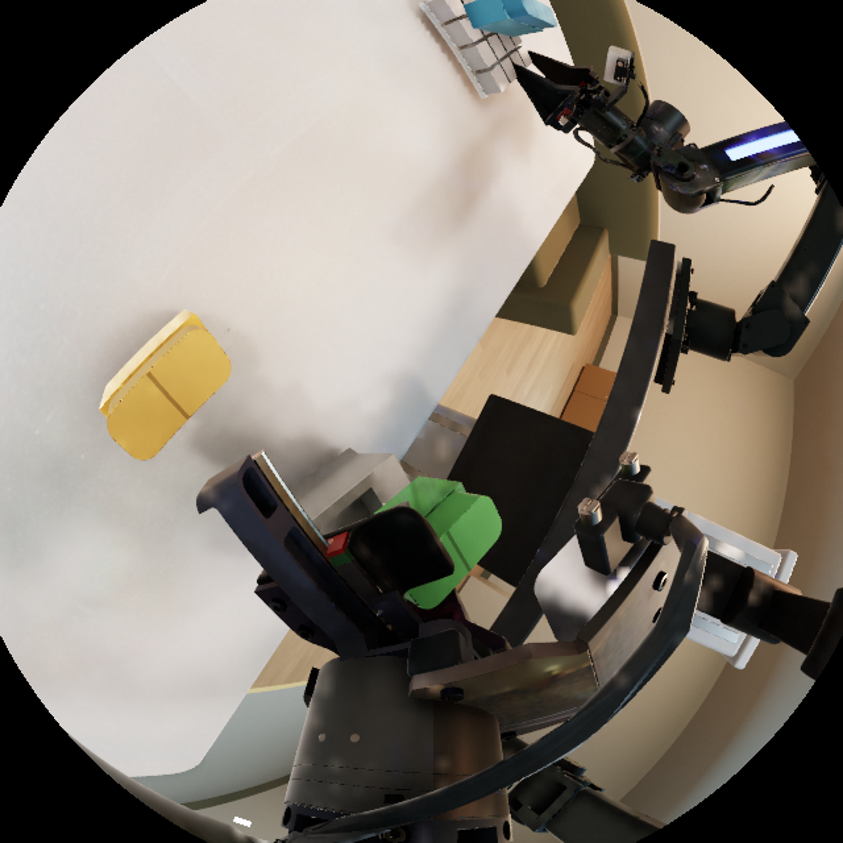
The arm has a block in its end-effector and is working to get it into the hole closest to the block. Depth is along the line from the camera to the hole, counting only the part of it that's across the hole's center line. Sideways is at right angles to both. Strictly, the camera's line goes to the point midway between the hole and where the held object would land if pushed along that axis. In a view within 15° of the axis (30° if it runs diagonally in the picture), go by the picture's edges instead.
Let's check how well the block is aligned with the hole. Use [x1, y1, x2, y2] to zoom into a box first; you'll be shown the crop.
[270, 380, 520, 630]
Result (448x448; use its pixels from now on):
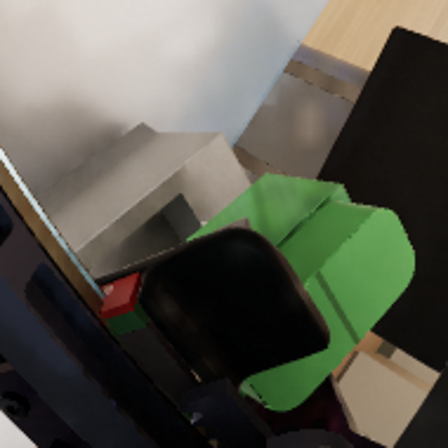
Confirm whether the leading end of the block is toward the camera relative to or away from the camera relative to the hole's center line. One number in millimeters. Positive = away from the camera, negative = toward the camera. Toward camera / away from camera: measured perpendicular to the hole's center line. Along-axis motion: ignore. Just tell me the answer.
12
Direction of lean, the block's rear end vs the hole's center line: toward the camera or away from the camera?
Toward
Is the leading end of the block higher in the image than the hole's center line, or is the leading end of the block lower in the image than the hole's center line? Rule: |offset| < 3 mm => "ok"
Higher
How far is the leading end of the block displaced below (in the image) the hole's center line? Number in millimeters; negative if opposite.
-16
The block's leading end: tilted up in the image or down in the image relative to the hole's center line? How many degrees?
Up, 4 deg
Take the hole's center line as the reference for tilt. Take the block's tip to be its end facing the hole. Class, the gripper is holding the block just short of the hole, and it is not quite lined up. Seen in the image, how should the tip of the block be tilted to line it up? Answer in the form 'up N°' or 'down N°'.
down 4°
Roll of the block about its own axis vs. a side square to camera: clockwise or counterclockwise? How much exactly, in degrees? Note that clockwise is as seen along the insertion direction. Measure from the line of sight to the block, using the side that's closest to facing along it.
Clockwise, 29 deg
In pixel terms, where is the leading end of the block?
(222, 263)
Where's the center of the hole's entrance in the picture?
(140, 280)
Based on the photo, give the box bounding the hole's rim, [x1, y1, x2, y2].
[46, 192, 222, 368]
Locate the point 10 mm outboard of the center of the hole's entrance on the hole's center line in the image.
(153, 286)
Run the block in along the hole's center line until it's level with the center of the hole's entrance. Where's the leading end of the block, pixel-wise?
(182, 251)
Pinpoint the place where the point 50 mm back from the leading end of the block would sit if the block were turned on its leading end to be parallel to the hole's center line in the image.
(330, 294)
